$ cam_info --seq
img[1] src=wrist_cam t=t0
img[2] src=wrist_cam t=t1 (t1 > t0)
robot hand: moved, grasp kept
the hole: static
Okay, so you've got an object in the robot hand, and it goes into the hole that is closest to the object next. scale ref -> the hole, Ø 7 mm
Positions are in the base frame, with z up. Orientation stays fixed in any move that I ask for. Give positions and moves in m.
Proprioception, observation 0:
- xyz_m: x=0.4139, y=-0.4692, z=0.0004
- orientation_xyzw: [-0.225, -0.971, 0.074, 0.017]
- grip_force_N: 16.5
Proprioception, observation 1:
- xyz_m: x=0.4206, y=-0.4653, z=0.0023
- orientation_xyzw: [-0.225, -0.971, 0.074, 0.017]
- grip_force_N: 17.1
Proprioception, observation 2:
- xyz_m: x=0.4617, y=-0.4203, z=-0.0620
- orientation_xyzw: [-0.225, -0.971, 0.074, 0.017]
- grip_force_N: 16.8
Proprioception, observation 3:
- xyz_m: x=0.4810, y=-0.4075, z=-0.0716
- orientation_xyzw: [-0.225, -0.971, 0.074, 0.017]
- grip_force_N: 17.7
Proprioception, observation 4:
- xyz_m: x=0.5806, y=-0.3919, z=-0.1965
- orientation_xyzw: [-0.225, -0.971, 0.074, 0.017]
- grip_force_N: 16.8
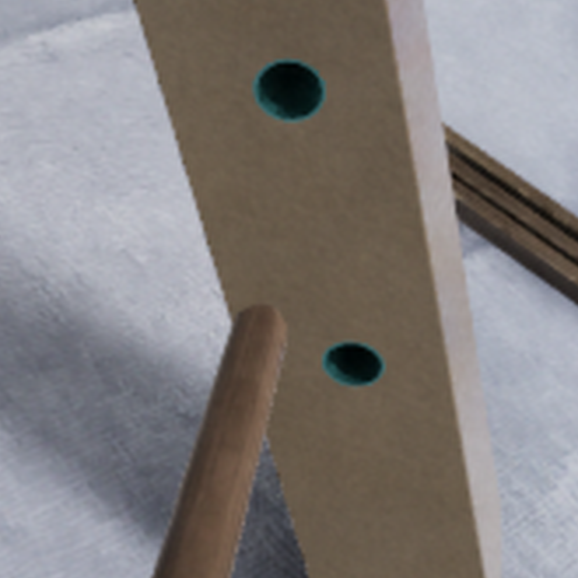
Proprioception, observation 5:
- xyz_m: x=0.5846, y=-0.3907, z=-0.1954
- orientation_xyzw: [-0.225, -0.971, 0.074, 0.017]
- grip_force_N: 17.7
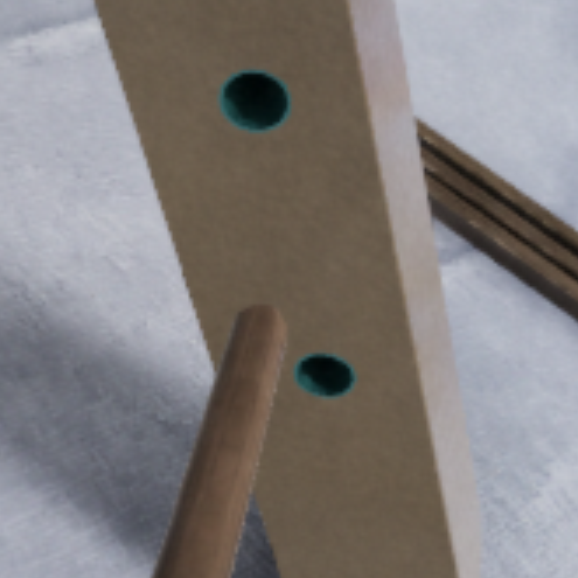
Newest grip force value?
17.7 N

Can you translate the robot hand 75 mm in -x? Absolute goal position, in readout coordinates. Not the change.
x=0.5096, y=-0.3907, z=-0.1954
